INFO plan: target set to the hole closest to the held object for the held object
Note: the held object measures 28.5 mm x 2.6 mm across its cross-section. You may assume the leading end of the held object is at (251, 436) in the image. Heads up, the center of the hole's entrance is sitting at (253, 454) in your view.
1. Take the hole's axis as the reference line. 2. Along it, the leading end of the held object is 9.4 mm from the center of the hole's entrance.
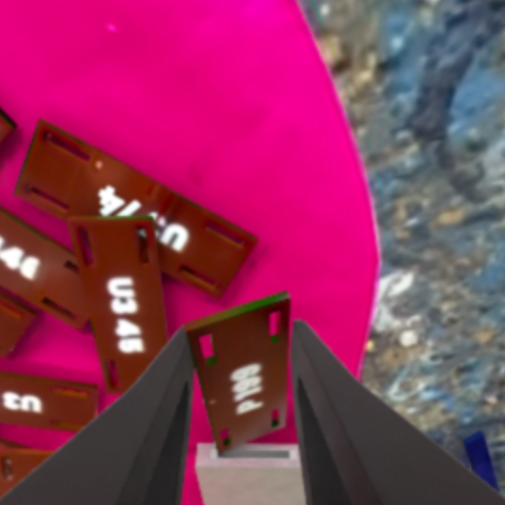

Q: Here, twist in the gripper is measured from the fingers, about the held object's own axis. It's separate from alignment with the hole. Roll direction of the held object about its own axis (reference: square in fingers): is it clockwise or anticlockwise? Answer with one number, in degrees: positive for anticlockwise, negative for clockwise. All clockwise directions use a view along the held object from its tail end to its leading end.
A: +20

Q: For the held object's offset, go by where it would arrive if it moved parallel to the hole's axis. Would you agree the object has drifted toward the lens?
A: No

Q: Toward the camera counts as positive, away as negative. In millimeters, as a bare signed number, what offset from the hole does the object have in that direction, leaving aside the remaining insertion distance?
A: -2.1

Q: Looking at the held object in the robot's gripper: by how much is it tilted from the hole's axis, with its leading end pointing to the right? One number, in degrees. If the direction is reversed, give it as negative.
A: +1

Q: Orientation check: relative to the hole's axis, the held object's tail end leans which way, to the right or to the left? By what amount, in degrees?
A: Left, 1 degree

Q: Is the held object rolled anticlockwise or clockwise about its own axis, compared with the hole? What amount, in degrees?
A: Anticlockwise, 21 degrees

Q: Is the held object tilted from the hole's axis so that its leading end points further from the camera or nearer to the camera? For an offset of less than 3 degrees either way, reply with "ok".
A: Further

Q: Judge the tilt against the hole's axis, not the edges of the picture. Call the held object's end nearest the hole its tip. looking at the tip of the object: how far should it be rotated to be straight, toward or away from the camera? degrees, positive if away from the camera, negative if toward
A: -7°
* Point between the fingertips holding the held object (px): (242, 340)
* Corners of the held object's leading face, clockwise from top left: (215, 446), (283, 420), (285, 426), (217, 453)
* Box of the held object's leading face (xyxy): [215, 420, 285, 453]
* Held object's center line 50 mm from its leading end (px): (244, 370)
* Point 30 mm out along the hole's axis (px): (250, 411)
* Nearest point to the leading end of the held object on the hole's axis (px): (252, 441)
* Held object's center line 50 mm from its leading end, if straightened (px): (245, 353)
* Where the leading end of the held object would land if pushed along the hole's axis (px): (251, 448)
